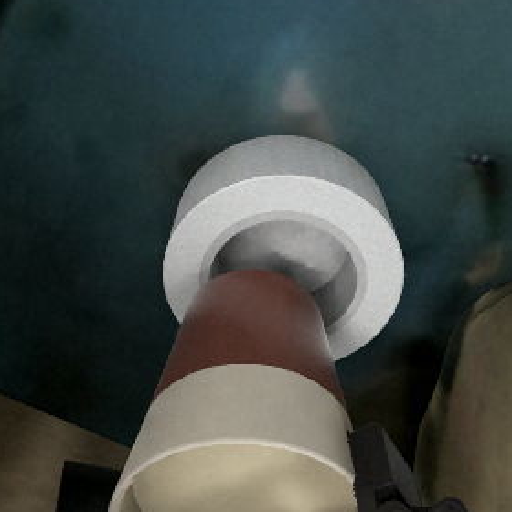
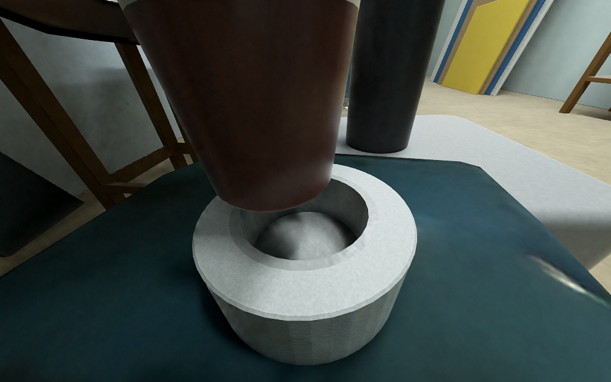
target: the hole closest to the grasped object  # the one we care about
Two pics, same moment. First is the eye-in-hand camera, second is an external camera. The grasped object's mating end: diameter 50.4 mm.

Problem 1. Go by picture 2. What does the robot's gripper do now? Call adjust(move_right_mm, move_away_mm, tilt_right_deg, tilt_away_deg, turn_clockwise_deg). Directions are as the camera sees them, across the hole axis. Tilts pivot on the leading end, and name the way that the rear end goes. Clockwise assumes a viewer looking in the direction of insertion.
adjust(10.2, -8.0, -1, 0, 0)
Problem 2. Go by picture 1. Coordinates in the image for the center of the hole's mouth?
(282, 283)
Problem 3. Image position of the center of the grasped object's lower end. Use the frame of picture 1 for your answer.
(253, 319)
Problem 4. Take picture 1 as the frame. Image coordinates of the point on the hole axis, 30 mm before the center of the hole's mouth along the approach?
(284, 343)
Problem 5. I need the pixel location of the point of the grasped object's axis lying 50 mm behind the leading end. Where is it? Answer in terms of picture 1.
(247, 442)
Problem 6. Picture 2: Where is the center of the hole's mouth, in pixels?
(303, 206)
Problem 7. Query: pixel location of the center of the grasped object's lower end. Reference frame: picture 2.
(275, 179)
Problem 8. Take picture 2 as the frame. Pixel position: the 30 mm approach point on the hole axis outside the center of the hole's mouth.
(298, 134)
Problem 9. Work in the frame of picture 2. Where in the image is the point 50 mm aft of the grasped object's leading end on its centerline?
(252, 19)
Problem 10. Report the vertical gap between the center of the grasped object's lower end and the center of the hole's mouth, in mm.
10 mm
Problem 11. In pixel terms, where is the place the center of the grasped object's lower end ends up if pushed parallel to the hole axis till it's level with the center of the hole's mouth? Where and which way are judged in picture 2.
(278, 198)
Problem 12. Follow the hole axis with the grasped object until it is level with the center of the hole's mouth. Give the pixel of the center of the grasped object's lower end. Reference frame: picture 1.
(254, 301)
